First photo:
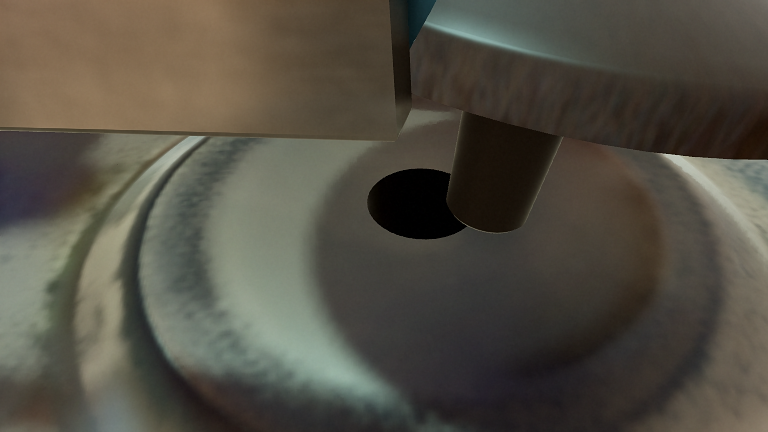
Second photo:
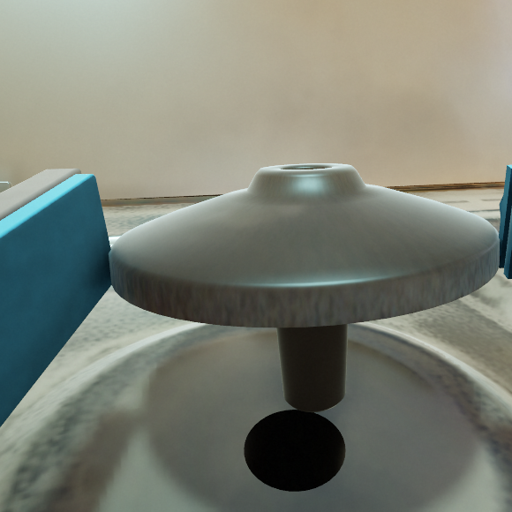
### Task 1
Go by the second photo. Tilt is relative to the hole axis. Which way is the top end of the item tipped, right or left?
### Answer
It's tipped left.
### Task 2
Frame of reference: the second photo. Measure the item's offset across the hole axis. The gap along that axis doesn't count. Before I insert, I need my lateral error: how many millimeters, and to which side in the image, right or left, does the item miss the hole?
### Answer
3 mm, right
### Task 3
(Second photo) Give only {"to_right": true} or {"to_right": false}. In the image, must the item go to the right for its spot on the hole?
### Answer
{"to_right": false}
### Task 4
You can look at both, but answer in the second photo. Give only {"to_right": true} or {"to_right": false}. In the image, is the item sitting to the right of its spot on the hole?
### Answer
{"to_right": true}
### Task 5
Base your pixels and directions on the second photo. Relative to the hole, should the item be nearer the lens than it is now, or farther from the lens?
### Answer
Nearer
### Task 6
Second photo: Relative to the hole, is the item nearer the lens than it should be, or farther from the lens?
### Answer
Farther
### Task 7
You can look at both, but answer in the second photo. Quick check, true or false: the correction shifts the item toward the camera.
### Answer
True
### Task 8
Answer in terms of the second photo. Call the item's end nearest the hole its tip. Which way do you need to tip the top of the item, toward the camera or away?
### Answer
toward
